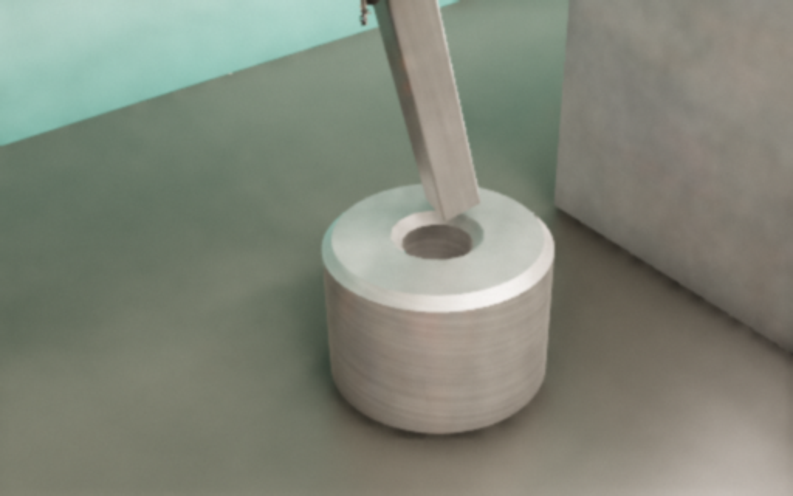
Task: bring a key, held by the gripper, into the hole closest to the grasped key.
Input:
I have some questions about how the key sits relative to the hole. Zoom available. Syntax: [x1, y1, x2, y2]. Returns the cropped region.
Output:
[300, 100, 570, 370]
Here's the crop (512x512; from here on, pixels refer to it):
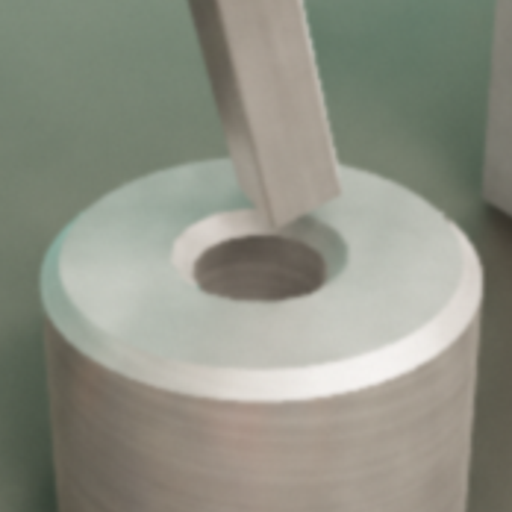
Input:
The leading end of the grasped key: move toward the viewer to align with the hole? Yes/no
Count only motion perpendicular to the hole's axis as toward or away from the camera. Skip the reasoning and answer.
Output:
Yes
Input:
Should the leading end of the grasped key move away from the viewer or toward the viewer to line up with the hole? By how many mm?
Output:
Toward, 1.8 mm
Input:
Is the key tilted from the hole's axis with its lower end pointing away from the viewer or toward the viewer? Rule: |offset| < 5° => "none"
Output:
Away
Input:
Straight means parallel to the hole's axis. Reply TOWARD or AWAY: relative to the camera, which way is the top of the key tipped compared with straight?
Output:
TOWARD
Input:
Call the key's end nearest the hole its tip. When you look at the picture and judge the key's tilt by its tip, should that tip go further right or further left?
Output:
The tip should go further left.
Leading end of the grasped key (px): [291, 191]
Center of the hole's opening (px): [260, 253]
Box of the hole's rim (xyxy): [177, 211, 342, 298]
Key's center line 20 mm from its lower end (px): [253, 40]
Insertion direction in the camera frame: [0.02, 0.84, 0.54]
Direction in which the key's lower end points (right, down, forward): [0.21, 0.65, 0.73]
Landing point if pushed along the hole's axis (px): [290, 244]
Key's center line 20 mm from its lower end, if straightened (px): [292, 3]
